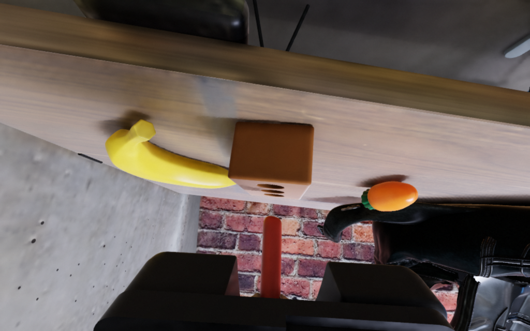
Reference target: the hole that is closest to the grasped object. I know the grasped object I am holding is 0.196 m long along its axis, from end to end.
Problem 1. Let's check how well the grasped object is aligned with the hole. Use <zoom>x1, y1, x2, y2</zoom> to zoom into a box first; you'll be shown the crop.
<zoom>210, 180, 340, 310</zoom>
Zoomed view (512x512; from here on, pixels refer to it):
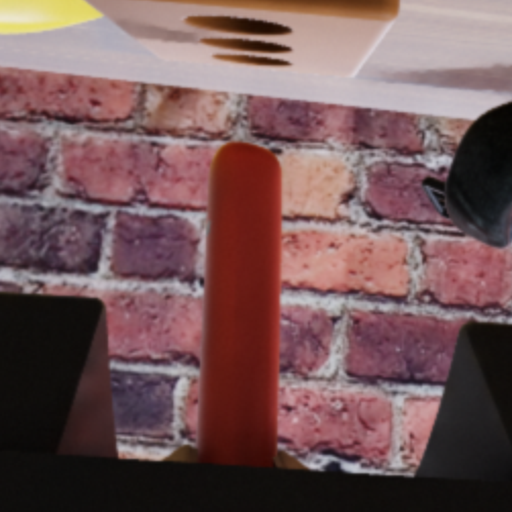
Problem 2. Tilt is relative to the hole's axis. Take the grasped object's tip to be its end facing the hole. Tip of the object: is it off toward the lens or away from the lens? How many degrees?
Away from the lens, 29°
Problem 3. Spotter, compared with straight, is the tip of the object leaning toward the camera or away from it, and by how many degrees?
Away from the camera, 29°
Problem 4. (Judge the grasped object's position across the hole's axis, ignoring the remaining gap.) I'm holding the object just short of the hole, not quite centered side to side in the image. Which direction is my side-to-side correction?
Leftward.
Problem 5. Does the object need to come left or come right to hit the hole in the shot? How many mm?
Left, 2.2 mm
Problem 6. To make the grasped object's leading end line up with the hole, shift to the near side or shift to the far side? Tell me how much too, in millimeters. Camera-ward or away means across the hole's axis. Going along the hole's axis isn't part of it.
Can't tell exactly from this view: probably between 6.0 mm to the near side and 8.0 mm to the far side. A closer look or another angle would help.
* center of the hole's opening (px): (245, 45)
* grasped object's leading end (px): (246, 150)
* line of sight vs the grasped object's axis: 60°
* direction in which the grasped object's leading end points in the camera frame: [0.13, -0.72, 0.68]
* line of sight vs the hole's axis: 82°
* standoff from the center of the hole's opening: 22.0 mm
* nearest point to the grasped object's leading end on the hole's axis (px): (235, 149)
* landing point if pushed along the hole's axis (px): (255, 46)
